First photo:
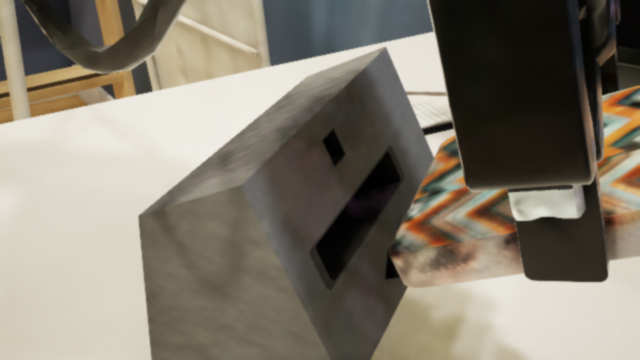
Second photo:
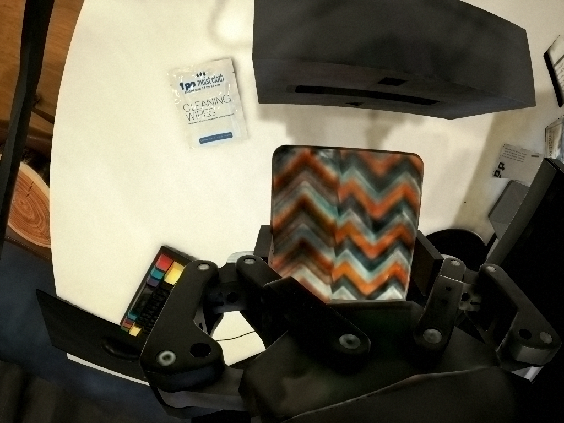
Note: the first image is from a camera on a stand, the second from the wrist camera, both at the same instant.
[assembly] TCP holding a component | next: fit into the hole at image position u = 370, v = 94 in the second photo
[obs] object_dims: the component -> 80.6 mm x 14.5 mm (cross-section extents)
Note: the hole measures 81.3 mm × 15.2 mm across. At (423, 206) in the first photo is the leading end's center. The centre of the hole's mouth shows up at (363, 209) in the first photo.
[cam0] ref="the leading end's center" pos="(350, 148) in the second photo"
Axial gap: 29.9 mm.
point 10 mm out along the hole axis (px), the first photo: (385, 204)
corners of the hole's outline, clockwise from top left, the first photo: (388, 150), (401, 180), (333, 283), (314, 247)
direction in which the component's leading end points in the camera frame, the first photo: [-0.82, 0.21, 0.53]
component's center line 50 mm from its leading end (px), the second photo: (344, 240)
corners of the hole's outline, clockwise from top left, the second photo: (297, 85), (441, 101), (427, 105), (294, 92)
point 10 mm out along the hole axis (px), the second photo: (371, 112)
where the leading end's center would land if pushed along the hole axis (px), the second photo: (350, 92)
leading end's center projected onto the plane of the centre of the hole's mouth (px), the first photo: (353, 223)
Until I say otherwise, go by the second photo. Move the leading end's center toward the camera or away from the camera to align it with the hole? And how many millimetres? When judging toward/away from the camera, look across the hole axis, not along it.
away, 4 mm
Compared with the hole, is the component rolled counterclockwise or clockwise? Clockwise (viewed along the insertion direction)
counterclockwise
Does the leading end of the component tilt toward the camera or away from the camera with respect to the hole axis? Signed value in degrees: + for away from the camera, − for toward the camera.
-1
